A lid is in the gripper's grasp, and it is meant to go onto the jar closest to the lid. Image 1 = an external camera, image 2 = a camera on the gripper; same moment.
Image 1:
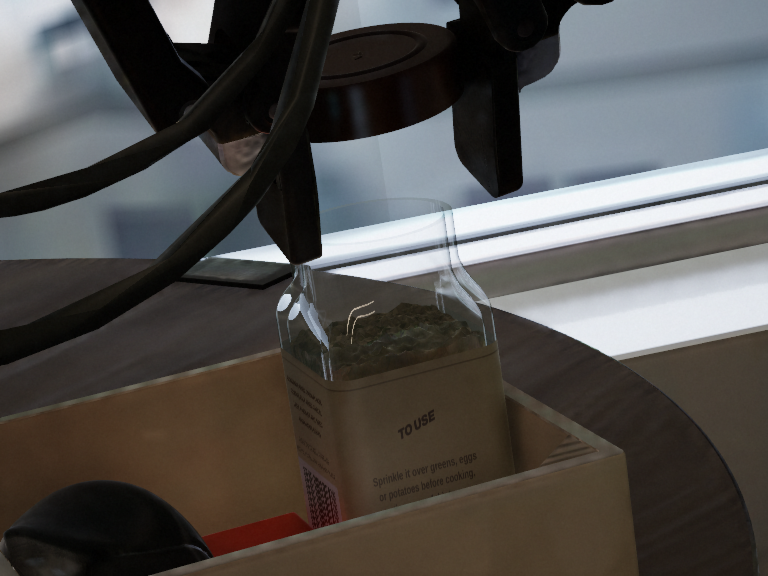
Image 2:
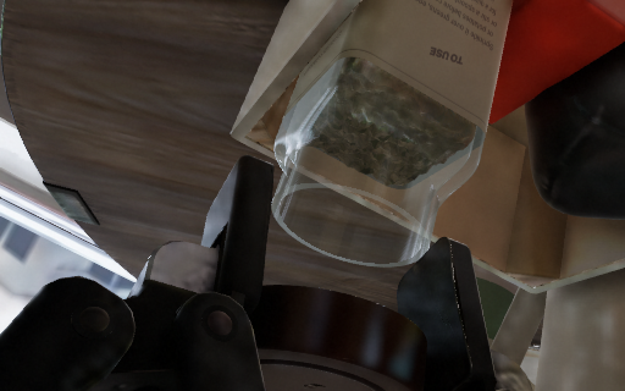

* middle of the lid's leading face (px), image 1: [367, 106]
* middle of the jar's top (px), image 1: [368, 221]
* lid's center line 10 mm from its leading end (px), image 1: [358, 64]
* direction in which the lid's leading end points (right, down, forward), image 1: [0.20, 0.91, 0.36]
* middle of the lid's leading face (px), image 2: [321, 328]
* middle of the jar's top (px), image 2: [348, 228]
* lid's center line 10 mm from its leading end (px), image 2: [312, 375]
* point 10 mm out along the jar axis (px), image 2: [337, 266]
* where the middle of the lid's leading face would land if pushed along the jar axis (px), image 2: [354, 218]
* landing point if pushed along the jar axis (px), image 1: [384, 223]
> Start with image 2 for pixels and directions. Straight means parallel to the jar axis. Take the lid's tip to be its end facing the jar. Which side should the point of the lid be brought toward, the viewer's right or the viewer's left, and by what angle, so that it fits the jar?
The viewer's right, 6.2°
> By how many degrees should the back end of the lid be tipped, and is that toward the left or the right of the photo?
6.2°, toward the left.
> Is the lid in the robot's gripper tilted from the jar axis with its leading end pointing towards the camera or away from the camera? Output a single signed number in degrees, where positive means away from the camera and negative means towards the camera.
1.8
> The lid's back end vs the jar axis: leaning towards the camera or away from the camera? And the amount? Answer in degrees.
towards, 1.8°
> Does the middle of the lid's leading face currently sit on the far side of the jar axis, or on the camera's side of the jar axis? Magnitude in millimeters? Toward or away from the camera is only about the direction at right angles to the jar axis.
camera's side, 6 mm
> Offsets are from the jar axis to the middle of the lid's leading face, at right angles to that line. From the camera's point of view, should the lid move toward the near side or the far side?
Toward the far side.
